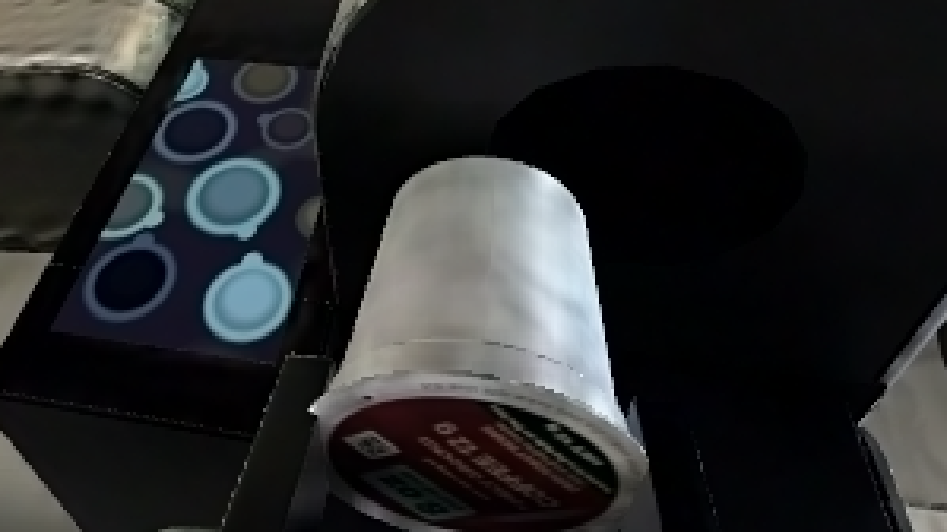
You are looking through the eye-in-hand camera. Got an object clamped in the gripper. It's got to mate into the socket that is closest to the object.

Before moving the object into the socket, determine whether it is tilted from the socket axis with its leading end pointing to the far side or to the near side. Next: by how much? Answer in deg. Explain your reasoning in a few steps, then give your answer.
Leading end at (486, 215)
30 mm back along its center line: (476, 369)
If it were straight, that would be at (474, 375)
The difference has a component of 5.9 px to the near side
At about 3.04 px/mm, that's 5.9 / 3.04 = 1.9 mm
Its tail end leans asin(1.9 / 30) = 4° that way, so its leading end points to the far side
Answer: Far side, 4 degrees

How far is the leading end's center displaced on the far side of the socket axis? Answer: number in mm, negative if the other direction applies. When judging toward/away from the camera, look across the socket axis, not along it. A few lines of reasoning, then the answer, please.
Leading end at (486, 215), socket at (637, 175)
Gap along the axis ≈ 4.4 mm
Pushed straight in, it lands at (488, 196)
Its miss has a component of 27.2 px to the far side
Scale that way ≈ 3.32 px/mm
Offset = 27.2 / 3.32 = 8.2 mm
Answer: 8.2

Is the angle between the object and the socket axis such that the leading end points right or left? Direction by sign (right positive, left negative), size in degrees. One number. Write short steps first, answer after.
Leading end at (486, 215)
30 mm back along its center line: (476, 369)
If it were straight, that would be at (474, 375)
The difference has a component of 2.3 px right
At about 6.29 px/mm, that's 2.3 / 6.29 = 0.4 mm
Its tail end leans asin(0.4 / 30) = 1° that way, so its leading end points left
Answer: -1
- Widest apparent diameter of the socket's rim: 323 px
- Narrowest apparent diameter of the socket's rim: 197 px
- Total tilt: 4 degrees
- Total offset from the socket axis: 28.8 mm
